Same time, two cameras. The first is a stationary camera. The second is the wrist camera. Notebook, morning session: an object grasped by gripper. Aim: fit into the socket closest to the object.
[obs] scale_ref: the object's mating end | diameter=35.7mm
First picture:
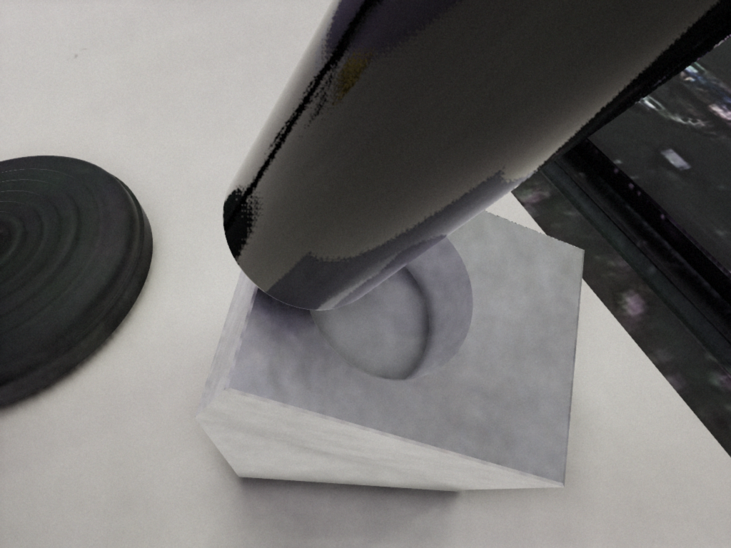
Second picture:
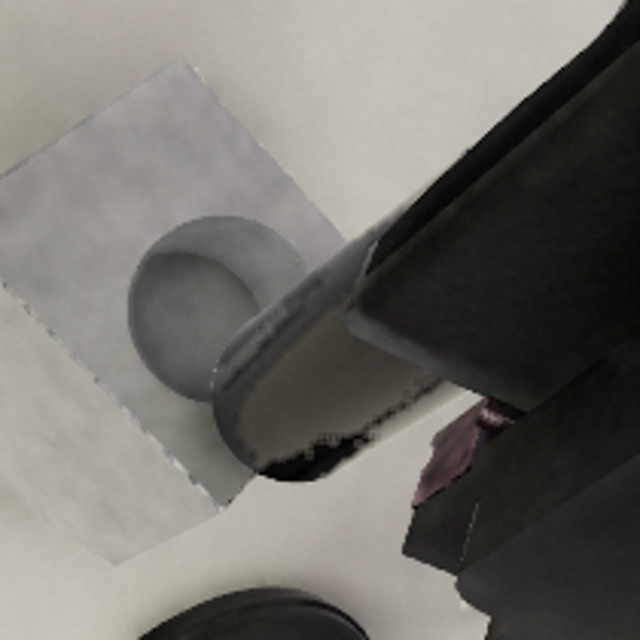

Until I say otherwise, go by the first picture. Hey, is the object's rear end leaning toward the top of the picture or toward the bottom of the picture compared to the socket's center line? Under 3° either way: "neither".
neither

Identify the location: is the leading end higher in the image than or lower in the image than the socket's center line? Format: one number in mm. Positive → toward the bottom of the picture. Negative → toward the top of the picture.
-9.2

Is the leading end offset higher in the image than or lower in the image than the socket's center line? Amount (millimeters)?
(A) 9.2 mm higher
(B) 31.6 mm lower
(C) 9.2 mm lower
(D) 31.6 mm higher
A

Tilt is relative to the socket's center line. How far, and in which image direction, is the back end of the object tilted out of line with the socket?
4° to the right

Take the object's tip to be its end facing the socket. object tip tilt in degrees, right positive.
-4
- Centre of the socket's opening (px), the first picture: (392, 289)
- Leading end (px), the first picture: (306, 229)
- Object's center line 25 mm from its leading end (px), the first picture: (356, 174)
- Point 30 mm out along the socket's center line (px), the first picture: (458, 240)
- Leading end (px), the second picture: (297, 394)
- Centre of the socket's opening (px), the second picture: (227, 307)
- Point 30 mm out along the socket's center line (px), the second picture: (301, 258)
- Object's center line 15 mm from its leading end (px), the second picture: (330, 371)
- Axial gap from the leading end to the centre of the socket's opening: 4.6 mm
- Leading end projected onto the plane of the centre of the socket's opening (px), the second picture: (286, 400)
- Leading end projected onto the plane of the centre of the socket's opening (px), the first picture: (301, 237)

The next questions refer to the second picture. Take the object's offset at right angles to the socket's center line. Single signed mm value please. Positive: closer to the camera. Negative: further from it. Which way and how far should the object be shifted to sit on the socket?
0.8

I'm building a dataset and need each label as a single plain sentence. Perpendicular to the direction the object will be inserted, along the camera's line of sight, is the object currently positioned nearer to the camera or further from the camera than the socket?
It is positioned further from the camera.
